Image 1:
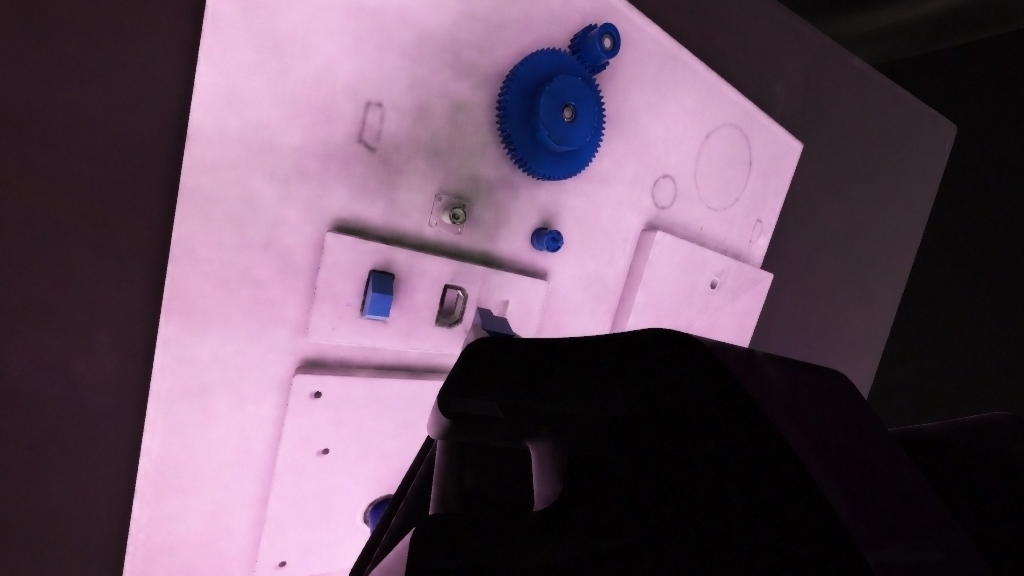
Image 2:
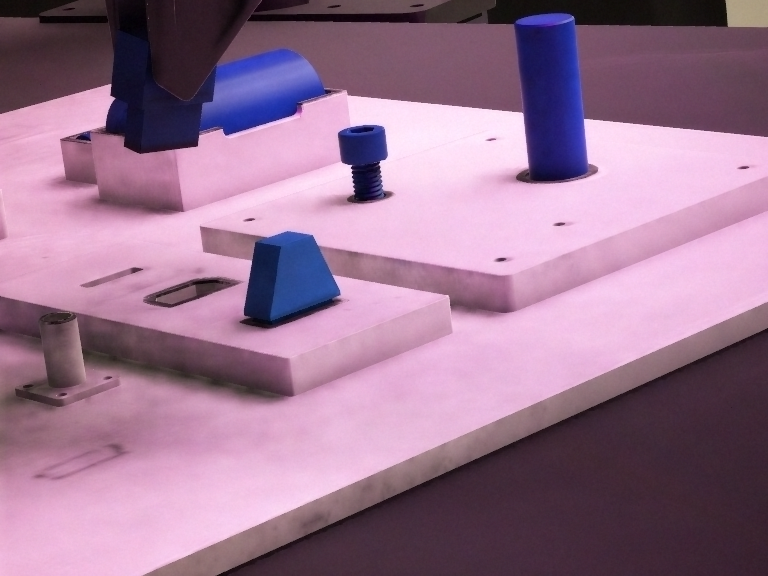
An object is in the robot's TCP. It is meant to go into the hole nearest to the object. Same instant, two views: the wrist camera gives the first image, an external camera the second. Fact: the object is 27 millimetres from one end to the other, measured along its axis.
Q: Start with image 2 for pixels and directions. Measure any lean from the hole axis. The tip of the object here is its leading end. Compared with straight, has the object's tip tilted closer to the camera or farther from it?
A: Farther from the camera.

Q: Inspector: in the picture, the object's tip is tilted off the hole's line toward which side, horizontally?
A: Left

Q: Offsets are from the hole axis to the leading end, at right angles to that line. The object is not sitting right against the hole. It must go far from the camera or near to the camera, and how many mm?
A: Near to the camera, by 1 mm.

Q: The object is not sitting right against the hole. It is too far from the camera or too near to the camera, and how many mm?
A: Too far from the camera, by 1 mm.

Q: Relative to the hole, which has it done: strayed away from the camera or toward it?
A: away

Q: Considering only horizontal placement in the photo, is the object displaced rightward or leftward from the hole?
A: It's displaced leftward.

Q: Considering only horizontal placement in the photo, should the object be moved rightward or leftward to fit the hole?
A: It should be moved rightward.

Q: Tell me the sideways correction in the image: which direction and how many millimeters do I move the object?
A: Right, 3 mm
